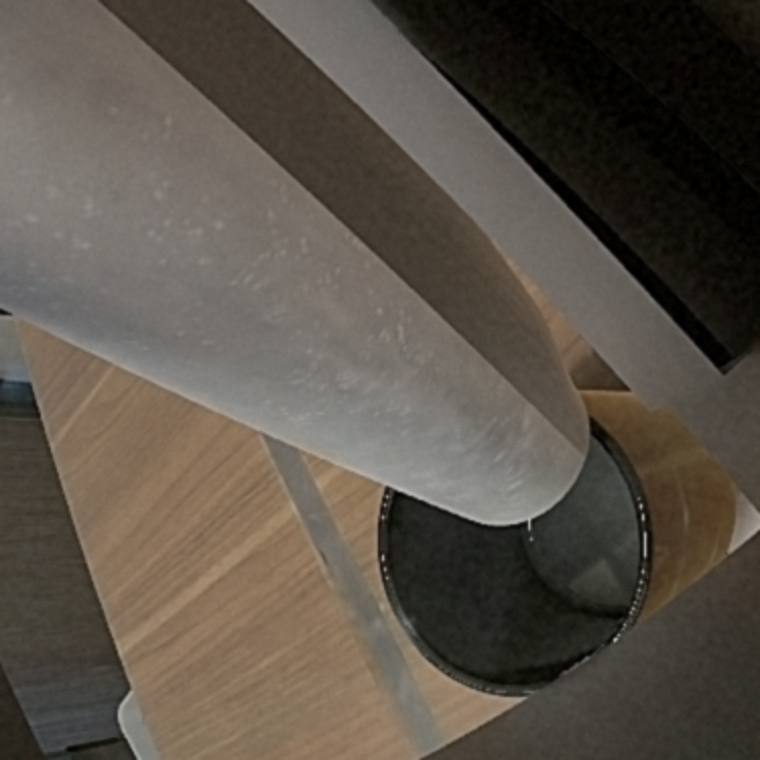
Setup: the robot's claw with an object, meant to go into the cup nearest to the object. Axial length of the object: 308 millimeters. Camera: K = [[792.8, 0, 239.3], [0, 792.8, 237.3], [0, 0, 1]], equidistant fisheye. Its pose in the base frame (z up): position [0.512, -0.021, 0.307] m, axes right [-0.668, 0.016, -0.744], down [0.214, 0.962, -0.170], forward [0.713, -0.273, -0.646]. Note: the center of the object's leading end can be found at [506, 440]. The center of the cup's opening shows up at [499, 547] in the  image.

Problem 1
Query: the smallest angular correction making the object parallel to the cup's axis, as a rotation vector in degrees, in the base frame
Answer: [-14, 12, 0]
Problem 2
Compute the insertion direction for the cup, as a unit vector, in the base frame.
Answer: [0.00, 0.00, -1.00]
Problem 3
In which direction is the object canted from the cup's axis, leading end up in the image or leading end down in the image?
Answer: down
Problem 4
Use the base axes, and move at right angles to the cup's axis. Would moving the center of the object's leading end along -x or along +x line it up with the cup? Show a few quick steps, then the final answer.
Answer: Move down in the image ≈ 29.0 mm, along [-0.13, 0.99, 0.00]
Move farther from the camera ≈ 15.2 mm, along [0.99, 0.13, 0.00]
x: 29.0 × -0.13 + 15.2 × 0.99 = 11.3 mm
So: +x
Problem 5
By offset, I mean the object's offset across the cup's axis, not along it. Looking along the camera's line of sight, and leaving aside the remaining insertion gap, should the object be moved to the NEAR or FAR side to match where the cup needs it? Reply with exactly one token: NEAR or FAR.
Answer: FAR
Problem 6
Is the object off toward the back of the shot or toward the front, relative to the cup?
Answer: Toward the front
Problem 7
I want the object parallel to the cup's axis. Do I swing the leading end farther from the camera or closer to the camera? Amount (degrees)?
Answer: 14° closer
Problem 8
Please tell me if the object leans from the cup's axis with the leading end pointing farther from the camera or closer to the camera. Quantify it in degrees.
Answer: 14° farther
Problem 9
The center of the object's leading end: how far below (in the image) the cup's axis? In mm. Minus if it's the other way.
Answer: -29.0
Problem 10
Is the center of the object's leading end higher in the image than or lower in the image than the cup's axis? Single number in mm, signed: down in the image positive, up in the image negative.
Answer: -29.0
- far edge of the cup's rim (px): [384, 560]
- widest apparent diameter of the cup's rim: 289 px
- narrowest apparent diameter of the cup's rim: 254 px
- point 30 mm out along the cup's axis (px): [442, 562]
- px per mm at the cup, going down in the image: 3.4
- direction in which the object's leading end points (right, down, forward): [0.57, 0.43, 0.70]
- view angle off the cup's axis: 31°
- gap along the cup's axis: 14.3 mm
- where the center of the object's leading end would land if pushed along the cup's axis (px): [531, 438]
